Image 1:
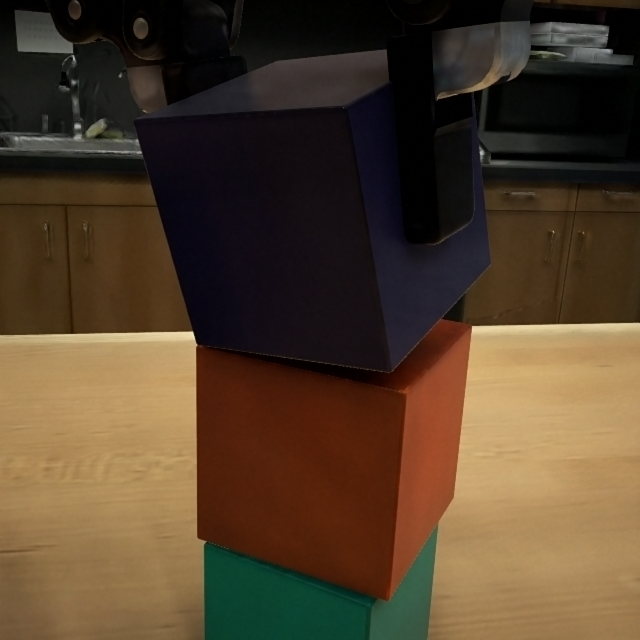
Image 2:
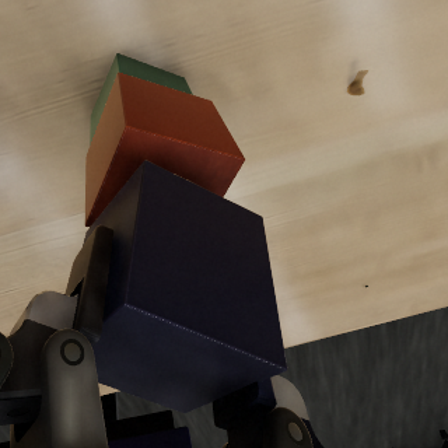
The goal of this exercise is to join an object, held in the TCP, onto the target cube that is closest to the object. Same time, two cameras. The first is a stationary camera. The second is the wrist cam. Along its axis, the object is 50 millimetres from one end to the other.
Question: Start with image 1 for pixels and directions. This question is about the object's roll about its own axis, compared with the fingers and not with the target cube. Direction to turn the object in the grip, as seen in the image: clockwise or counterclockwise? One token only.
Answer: counterclockwise

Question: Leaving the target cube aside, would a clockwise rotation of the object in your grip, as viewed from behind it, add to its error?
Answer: Yes

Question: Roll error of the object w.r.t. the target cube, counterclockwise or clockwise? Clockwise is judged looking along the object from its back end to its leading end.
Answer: clockwise

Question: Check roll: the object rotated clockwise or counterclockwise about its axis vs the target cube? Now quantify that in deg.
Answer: clockwise, 8°

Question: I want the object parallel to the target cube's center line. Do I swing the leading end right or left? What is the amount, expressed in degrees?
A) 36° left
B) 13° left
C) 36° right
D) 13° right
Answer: B

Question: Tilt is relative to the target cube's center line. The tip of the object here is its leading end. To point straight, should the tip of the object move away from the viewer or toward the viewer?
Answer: toward

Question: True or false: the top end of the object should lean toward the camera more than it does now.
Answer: False

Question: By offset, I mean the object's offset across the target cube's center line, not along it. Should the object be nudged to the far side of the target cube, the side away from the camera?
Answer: Yes

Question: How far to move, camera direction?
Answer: 6.9 mm away from the camera.
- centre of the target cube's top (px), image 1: (342, 333)
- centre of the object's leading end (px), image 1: (347, 304)
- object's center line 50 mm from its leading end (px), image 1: (303, 80)
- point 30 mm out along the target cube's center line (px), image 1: (349, 208)
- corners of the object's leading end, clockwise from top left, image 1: (195, 345), (316, 255), (492, 265), (391, 374)
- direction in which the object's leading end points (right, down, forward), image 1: [0.19, 0.88, 0.43]
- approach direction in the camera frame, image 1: [-0.05, 0.95, 0.31]
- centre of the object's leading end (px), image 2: (169, 224)
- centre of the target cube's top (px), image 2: (163, 194)
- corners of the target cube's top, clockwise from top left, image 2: (125, 125), (247, 159), (193, 249), (83, 227)
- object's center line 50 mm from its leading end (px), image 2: (158, 368)
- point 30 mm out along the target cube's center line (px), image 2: (177, 254)
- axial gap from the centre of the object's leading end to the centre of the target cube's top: 9.4 mm
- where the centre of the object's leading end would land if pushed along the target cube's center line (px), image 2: (165, 207)
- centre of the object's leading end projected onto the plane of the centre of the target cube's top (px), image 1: (345, 343)
